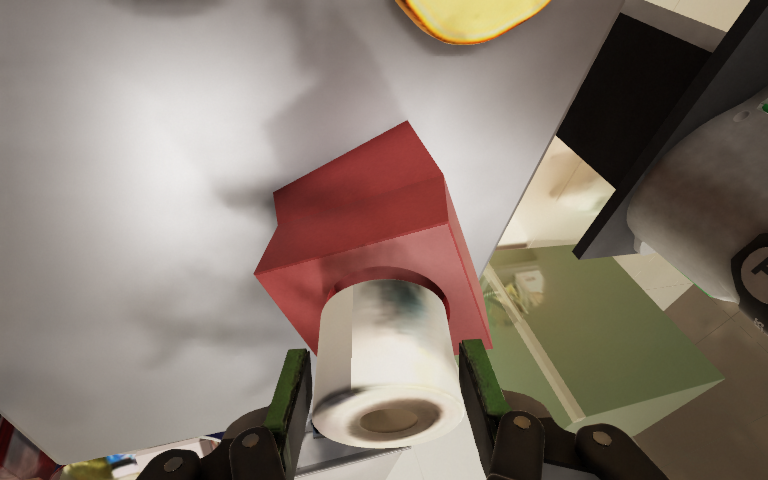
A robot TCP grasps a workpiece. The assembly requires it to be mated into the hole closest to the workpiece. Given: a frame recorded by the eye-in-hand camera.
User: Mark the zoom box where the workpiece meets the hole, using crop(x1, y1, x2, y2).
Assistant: crop(260, 170, 570, 480)
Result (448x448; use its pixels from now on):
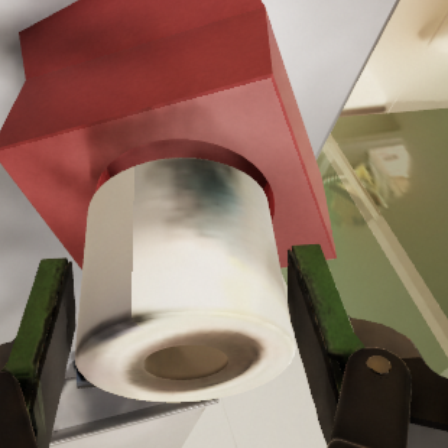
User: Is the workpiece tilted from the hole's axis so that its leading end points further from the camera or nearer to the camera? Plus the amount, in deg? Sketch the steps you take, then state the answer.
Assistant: Leading end at (178, 214)
30 mm back along its center line: (182, 302)
If it were straight, that would be at (170, 296)
The difference has a component of 6.6 px further from the camera
At about 2.08 px/mm, that's 6.6 / 2.08 = 3.2 mm
Its rear end leans asin(3.2 / 30) = 6° that way, so its leading end points nearer to the camera
Answer: Nearer, 6°
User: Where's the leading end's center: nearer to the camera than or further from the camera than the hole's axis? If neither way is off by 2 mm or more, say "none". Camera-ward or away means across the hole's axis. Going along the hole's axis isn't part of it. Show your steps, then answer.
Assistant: Leading end at (178, 214), hole at (184, 207)
Gap along the axis ≈ 8.7 mm
Pushed straight in, it lands at (180, 194)
Its miss has a component of 11.9 px nearer to the camera
Scale that way ≈ 2.05 px/mm
Offset = 11.9 / 2.05 = 5.8 mm
Answer: Nearer
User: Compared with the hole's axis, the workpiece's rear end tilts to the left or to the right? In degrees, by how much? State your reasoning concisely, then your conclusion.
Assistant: Leading end at (178, 214)
30 mm back along its center line: (182, 302)
If it were straight, that would be at (170, 296)
The difference has a component of 12.5 px to the right
At about 3.56 px/mm, that's 12.5 / 3.56 = 3.5 mm
Its rear end leans asin(3.5 / 30) = 7° that way, so its leading end points to the left
Answer: Right, 7°
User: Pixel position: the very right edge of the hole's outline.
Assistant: (273, 215)
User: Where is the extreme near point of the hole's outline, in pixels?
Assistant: (190, 139)
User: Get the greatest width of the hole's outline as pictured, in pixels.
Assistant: 180 px
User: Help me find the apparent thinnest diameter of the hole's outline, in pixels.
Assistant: 123 px
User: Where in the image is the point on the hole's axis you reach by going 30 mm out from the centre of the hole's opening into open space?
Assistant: (177, 282)
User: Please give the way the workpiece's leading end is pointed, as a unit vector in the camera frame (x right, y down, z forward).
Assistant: [-0.04, -0.69, 0.73]
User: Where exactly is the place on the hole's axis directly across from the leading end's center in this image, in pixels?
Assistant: (182, 226)
